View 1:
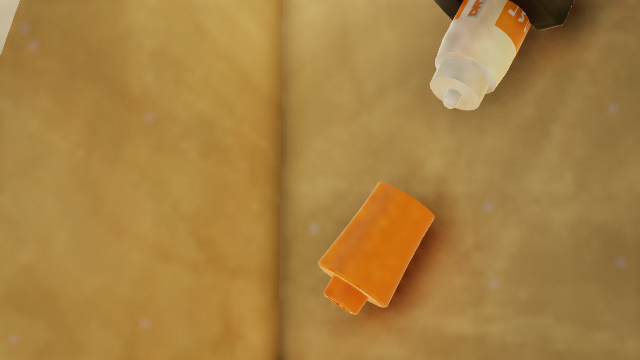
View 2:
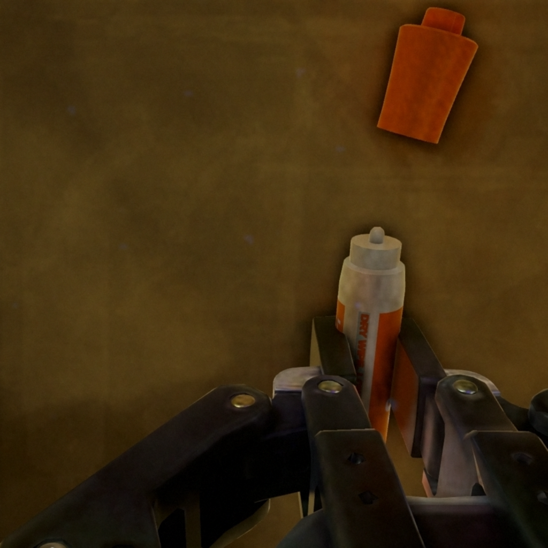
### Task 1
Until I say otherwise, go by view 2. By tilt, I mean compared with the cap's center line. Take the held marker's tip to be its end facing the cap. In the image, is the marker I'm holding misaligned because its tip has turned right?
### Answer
No

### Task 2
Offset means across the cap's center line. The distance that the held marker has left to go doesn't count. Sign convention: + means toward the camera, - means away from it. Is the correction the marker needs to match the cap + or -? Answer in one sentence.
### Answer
The correction is -.

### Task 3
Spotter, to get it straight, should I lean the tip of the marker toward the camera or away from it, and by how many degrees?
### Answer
Away from the camera, 6°

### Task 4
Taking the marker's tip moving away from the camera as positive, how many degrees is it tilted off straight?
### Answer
-6°
